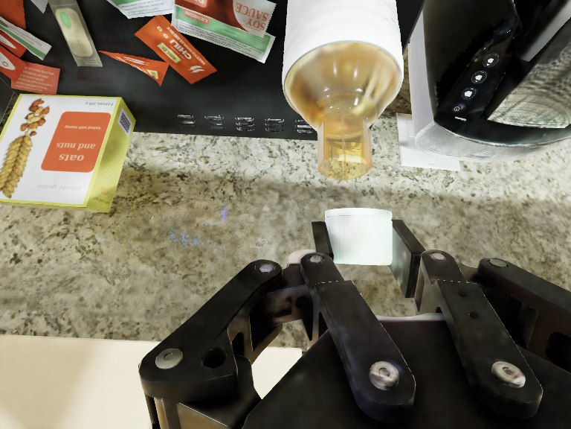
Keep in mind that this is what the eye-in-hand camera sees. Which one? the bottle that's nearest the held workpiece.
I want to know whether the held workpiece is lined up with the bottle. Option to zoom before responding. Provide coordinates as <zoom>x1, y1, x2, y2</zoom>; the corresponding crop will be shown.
<zoom>260, 120, 410, 270</zoom>
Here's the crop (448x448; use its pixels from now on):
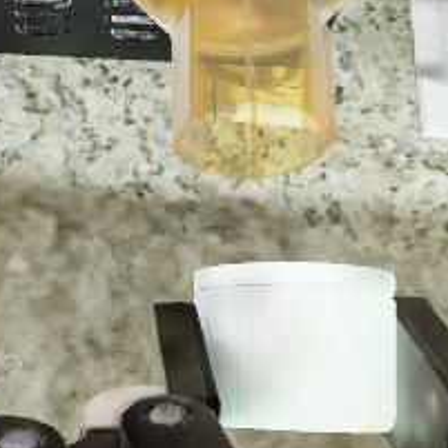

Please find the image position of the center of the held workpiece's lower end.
x=292, y=274

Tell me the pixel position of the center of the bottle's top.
x=252, y=142

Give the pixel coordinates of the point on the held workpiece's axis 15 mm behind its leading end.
x=290, y=367

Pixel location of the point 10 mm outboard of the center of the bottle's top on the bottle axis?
x=254, y=196

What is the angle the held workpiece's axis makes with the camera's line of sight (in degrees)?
82.3

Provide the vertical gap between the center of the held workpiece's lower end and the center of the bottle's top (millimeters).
20.8

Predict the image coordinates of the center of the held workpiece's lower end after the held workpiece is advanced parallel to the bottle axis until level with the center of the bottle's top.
x=286, y=163

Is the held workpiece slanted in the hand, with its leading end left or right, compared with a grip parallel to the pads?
Right

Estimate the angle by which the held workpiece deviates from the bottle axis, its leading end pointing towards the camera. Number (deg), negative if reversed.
+15.6

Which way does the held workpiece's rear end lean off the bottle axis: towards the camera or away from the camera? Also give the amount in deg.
15.6° away

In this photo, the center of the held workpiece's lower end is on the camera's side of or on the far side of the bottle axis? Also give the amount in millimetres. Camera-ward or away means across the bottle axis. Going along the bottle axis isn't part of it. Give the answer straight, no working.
7.6 mm to the far side
